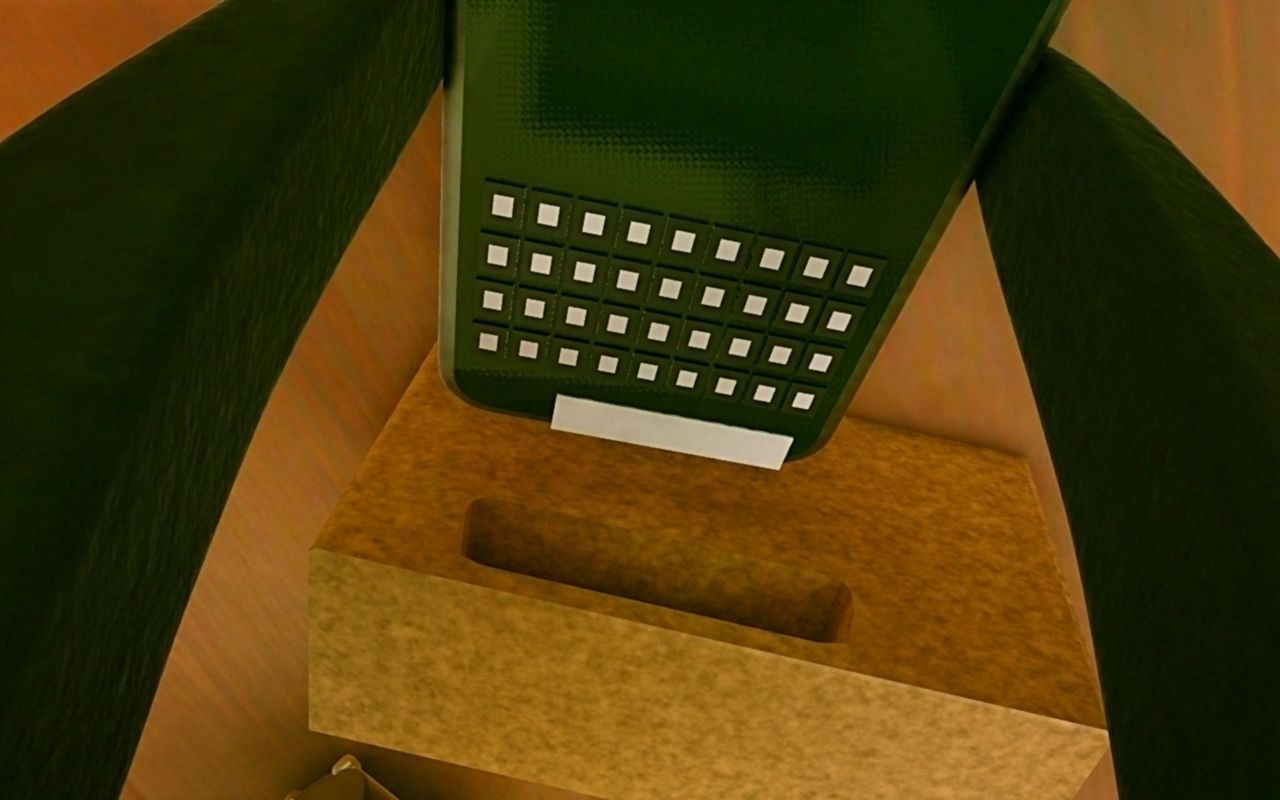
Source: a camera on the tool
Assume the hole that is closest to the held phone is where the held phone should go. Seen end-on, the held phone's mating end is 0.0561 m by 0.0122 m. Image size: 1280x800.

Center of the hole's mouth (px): (656, 568)
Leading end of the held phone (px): (634, 418)
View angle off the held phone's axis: 42.9°
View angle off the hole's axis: 47.4°
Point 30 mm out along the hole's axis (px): (700, 398)
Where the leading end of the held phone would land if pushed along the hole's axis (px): (615, 501)
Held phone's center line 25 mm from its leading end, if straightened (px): (668, 265)

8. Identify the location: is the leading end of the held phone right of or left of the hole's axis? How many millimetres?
Left, 8 mm

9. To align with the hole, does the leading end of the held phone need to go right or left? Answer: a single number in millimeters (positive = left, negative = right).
-8

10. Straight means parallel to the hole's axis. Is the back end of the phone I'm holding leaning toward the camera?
Yes.

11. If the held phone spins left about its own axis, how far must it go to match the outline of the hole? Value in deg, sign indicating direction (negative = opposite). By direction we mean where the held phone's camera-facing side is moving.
+4.9

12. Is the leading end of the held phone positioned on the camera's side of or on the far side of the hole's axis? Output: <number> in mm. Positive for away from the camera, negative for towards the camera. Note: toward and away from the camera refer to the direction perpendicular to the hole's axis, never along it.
+12

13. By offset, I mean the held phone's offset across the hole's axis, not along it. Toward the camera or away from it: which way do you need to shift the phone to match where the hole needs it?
Toward
